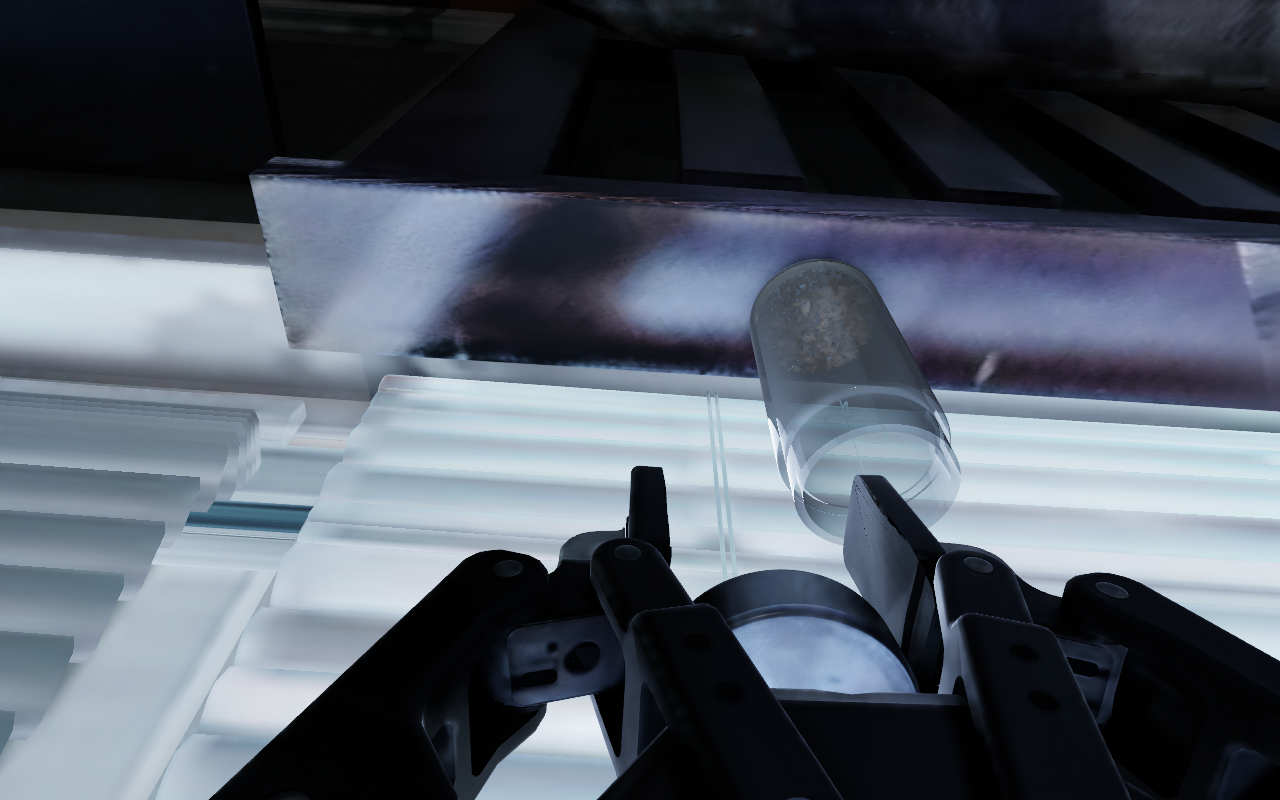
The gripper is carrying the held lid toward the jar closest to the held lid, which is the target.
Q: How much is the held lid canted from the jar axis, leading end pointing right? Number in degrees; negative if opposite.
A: -7
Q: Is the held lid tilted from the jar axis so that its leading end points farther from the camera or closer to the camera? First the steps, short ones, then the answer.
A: If it were straight, the held lid would be seen about 55° from end-on
It's seen about 36° from end-on
Its back end leans 55 - 36 = 19° closer to the camera, so its leading end points farther from the camera
Answer: farther
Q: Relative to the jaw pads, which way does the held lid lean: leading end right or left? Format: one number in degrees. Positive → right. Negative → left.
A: 1
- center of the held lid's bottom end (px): (775, 679)
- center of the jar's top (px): (876, 489)
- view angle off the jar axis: 43°
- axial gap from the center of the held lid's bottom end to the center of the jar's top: 50.3 mm
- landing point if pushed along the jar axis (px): (748, 494)
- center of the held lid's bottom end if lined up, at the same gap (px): (943, 676)
